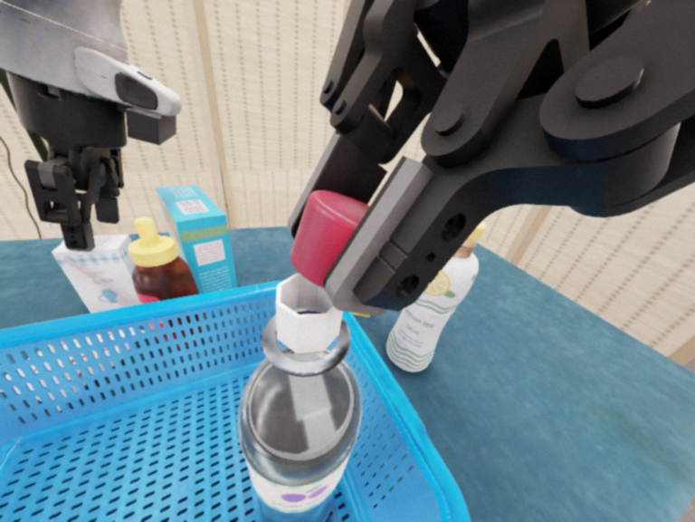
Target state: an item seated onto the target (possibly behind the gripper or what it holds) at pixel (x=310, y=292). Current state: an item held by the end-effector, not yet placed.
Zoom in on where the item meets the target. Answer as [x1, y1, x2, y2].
[220, 130, 430, 340]
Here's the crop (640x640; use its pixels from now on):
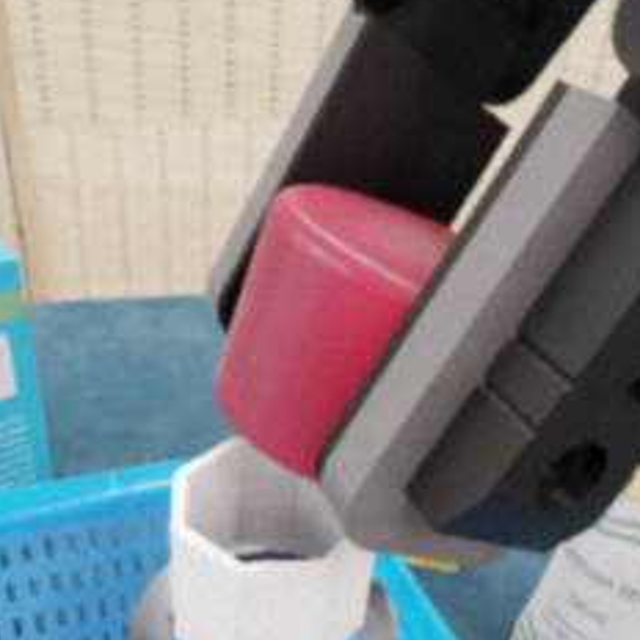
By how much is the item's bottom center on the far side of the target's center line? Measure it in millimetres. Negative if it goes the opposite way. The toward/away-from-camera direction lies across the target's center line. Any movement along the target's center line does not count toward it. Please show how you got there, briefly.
Bottom at [346, 416], target at [276, 496]
Gap along the axis ≈ 9.9 mm
Pushed straight on, it lands at [337, 485]
Its miss has a component of 16.4 px further from the camera
Scale that way ≈ 5.68 px/mm
Offset = 16.4 / 5.68 = 2.9 mm
Answer: 2.9
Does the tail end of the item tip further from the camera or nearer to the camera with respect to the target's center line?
Further
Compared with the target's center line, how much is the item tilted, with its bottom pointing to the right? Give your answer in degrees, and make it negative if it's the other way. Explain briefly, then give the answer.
Bottom at [346, 416]
20 mm back along its center line: [417, 249]
If it were straight, that would be at [368, 243]
The difference has a component of 50.4 px to the right
At about 10.3 px/mm, that's 50.4 / 10.3 = 4.9 mm
Its tail end leans asin(4.9 / 20) = 14° that way, so its bottom points to the left
Answer: -14
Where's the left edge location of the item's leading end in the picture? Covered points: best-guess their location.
[215, 373]
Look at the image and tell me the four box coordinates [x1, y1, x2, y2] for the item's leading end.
[214, 347, 469, 503]
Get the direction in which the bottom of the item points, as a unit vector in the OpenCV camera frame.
[-0.37, 0.83, 0.42]
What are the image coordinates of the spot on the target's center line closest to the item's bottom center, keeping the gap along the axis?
[281, 425]
